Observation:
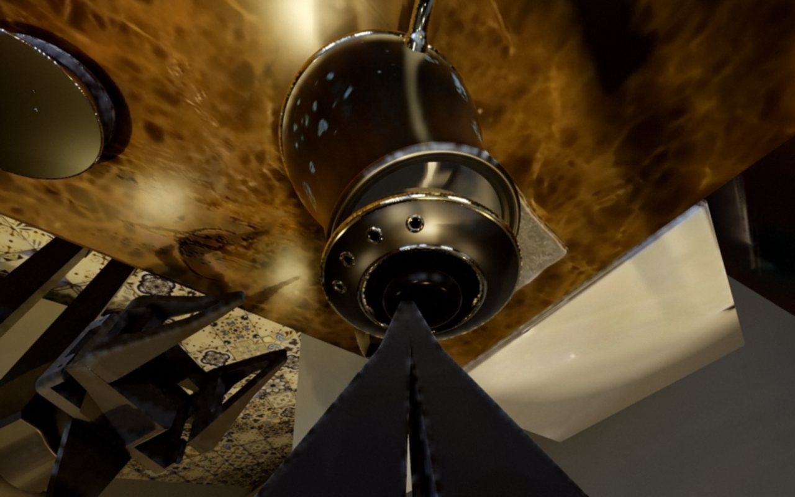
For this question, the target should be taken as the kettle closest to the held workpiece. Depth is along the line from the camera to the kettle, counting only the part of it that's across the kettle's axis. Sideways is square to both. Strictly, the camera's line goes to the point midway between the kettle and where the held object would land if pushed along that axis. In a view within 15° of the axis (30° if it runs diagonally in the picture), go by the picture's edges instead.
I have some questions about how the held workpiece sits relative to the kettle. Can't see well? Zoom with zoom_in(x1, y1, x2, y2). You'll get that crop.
zoom_in(230, 0, 630, 400)
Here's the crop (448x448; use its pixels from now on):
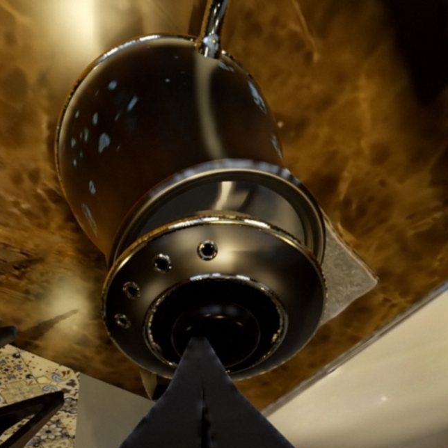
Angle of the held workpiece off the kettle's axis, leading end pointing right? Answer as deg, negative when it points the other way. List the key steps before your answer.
Leading end at [210, 290]
20 mm back along its center line: [214, 327]
If it were straight, that would be at [225, 325]
The difference has a component of 10.4 px left
At about 2.9 px/mm, that's 10.4 / 2.9 = 3.6 mm
Its back end leans asin(3.6 / 20) = 10° that way, so its leading end points right
Final answer: +10
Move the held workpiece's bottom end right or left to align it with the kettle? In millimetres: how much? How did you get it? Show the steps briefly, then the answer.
Leading end at [210, 290], kettle at [222, 275]
Gap along the axis ≈ 7.7 mm
Pushed straight in, it lands at [206, 278]
Its miss has a component of 16.5 px left
Scale that way ≈ 2.44 px/mm
Offset = 16.5 / 2.44 = 6.8 mm
Final answer: 6.8 mm right
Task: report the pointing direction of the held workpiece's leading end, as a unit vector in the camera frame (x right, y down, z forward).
[-0.01, -0.62, 0.79]
